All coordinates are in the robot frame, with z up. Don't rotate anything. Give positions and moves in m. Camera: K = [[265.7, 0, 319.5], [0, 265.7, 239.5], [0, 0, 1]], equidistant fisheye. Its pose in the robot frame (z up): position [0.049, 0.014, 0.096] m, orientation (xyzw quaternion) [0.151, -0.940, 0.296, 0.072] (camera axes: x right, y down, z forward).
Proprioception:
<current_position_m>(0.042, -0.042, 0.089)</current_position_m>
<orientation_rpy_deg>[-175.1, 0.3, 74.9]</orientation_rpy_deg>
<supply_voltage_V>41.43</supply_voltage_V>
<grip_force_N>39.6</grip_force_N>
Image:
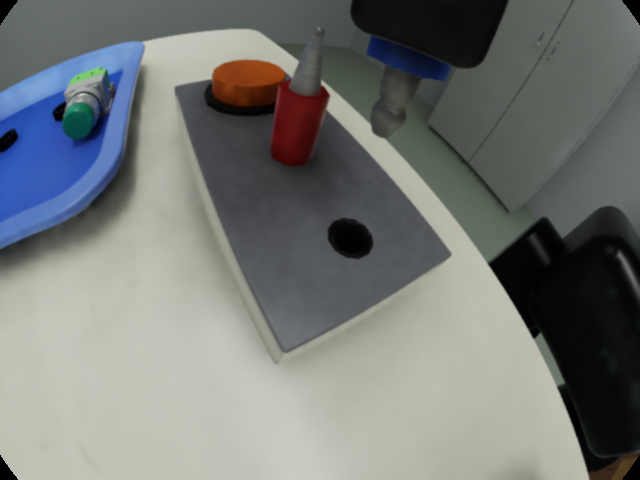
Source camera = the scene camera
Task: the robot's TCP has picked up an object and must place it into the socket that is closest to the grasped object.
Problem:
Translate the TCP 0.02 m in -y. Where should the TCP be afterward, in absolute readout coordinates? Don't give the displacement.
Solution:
(0.042, -0.062, 0.089)

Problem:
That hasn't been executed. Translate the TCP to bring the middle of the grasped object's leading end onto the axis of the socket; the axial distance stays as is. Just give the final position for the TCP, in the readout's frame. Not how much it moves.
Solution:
(0.037, -0.037, 0.089)
